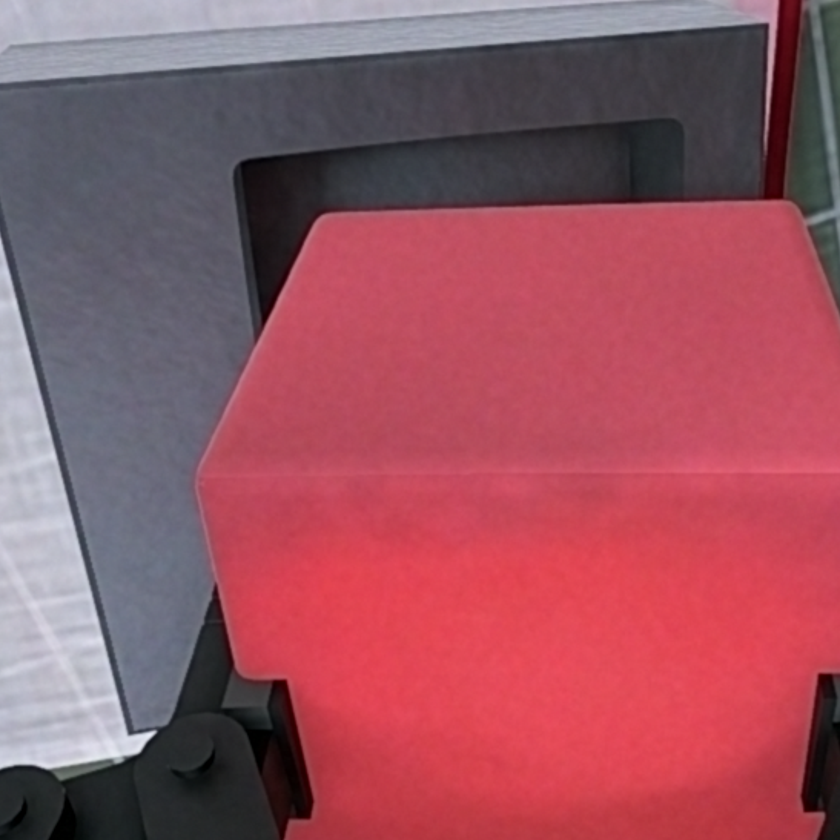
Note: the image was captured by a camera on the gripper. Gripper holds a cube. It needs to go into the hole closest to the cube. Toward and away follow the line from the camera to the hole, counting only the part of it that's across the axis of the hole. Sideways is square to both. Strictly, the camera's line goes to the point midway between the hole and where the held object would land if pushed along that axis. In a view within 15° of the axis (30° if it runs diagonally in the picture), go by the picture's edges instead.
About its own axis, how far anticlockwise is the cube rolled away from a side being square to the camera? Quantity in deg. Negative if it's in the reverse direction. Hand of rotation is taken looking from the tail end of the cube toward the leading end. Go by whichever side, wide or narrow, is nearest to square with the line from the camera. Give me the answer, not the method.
1.6

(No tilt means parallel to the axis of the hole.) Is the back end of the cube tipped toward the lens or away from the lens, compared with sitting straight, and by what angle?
Away from the lens, 3.3°

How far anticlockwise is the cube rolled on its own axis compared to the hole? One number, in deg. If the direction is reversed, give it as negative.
-0.3

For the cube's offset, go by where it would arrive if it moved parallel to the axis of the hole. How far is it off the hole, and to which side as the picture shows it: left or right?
8 mm to the right

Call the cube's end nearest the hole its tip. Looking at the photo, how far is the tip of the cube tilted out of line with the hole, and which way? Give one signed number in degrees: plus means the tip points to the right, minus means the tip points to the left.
15.8°

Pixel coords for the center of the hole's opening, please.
[478, 343]

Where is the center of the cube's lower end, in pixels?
[556, 395]

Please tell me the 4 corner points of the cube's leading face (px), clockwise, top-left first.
[308, 203], [796, 196], [759, 552], [361, 557]

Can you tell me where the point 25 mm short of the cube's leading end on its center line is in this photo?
[555, 491]

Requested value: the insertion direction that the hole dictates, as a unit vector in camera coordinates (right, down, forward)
[-0.23, -0.41, 0.88]

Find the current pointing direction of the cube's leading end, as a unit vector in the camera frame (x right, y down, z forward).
[0.00, -0.56, 0.83]

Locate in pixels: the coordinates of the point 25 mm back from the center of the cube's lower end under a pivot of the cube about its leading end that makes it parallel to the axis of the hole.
[595, 466]

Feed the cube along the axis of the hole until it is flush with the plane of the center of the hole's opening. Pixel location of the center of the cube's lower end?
[524, 336]

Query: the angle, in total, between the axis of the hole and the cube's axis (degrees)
16.1
